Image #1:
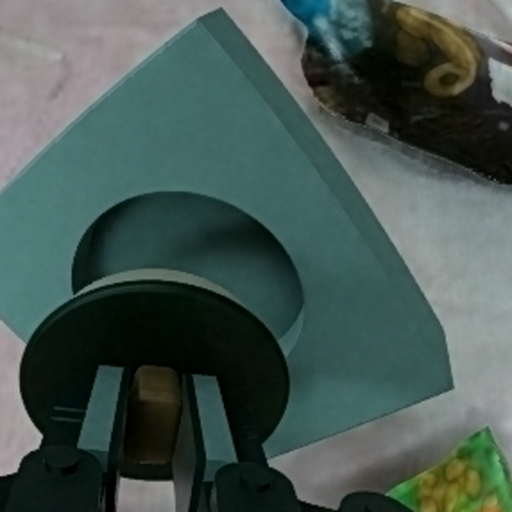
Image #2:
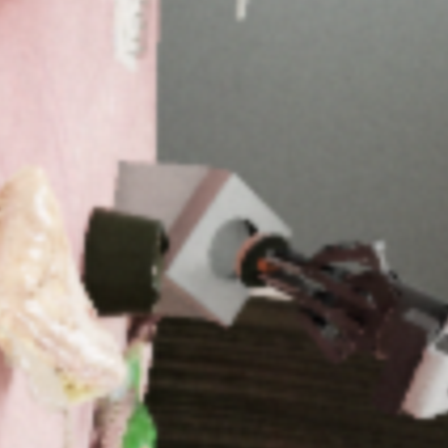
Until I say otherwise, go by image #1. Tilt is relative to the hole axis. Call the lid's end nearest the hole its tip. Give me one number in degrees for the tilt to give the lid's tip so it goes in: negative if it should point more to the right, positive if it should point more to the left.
-12.9°

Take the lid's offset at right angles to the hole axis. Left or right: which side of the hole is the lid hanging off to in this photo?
left

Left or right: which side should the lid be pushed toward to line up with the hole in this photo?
right

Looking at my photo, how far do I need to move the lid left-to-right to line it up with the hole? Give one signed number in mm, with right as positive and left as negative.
+0.8 mm
